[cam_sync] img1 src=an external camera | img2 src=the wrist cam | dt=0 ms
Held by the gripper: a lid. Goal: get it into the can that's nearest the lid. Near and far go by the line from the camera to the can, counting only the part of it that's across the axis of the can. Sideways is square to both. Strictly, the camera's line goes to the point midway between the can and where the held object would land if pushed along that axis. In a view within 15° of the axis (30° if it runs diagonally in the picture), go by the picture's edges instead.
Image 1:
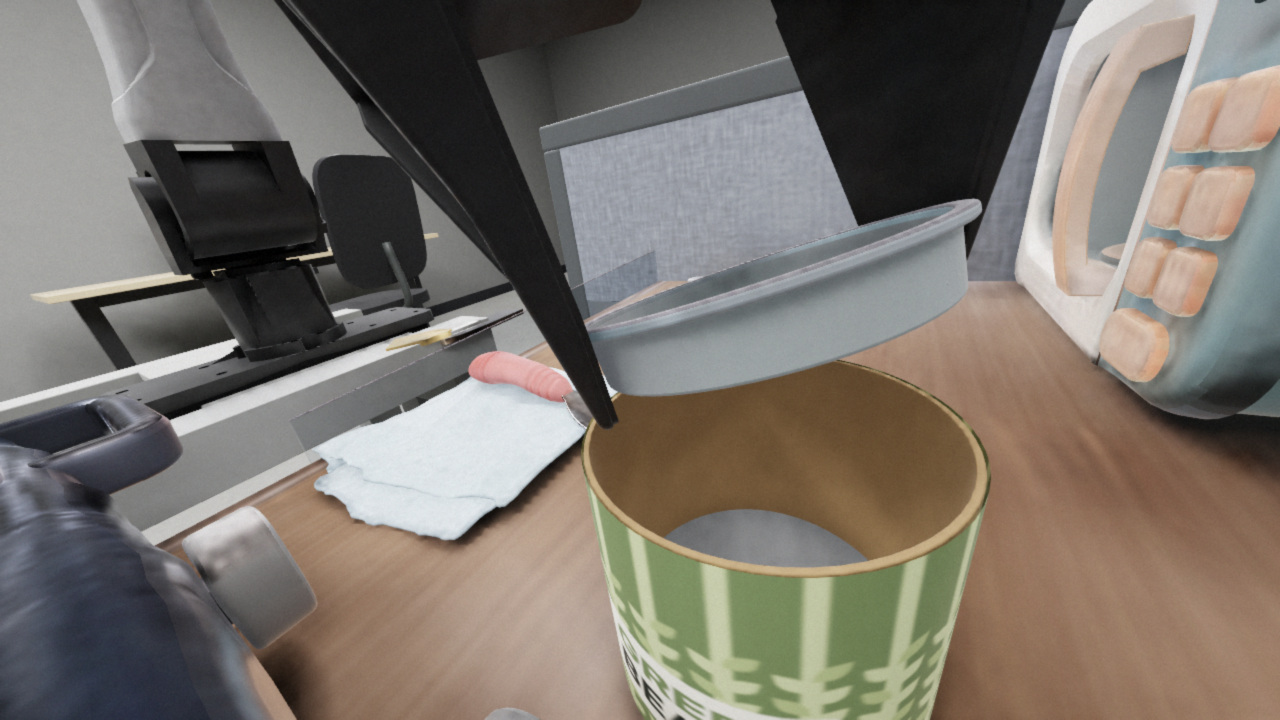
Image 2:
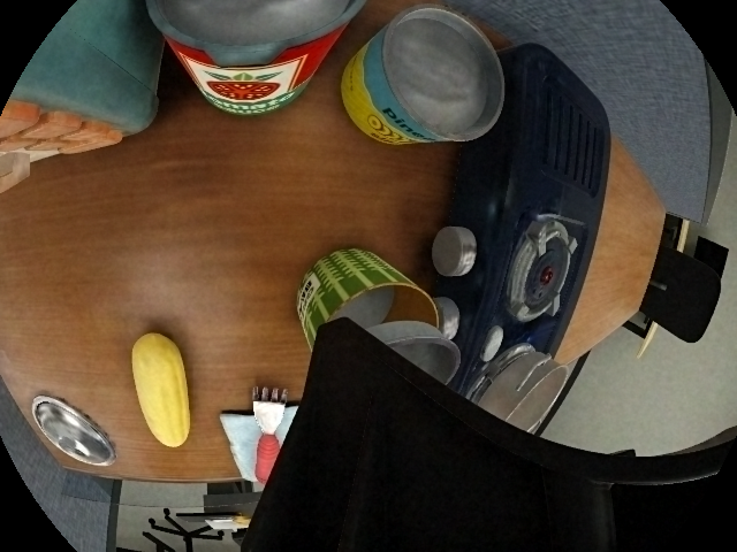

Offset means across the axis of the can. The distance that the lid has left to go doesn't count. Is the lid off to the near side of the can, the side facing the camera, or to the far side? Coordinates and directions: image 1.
far
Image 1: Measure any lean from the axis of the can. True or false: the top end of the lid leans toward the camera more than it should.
False
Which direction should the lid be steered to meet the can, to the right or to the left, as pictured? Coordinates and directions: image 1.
It should be steered to the left.
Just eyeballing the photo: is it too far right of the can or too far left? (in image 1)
It's too far right.
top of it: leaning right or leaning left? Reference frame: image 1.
left
